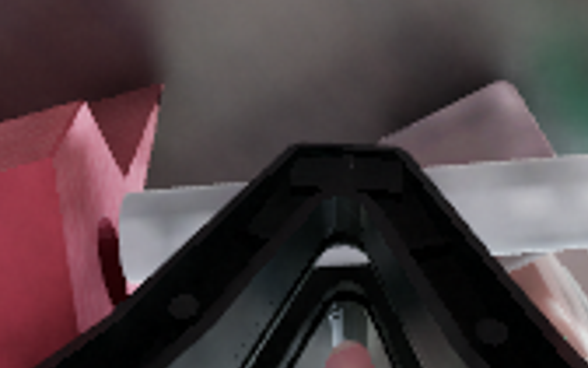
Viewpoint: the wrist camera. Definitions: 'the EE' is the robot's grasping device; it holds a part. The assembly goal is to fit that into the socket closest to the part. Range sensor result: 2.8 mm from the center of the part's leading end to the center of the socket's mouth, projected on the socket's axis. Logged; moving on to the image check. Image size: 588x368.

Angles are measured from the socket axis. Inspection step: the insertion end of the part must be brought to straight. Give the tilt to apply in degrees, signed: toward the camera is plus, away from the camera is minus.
-4°
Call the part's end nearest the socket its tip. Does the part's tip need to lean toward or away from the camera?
It needs to lean away from the camera.
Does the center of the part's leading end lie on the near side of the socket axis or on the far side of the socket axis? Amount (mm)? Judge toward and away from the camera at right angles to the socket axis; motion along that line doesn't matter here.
3 mm to the near side
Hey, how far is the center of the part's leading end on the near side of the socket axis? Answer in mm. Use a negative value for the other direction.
3
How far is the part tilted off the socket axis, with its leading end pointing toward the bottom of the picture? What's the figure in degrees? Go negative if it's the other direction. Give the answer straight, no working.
-10
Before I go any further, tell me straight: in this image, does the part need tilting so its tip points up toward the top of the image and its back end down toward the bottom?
No
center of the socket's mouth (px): (113, 264)
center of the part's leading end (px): (124, 237)
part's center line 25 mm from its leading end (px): (340, 220)
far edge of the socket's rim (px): (124, 260)
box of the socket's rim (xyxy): [97, 214, 128, 315]
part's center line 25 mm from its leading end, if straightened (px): (332, 179)
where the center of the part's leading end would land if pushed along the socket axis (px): (101, 243)
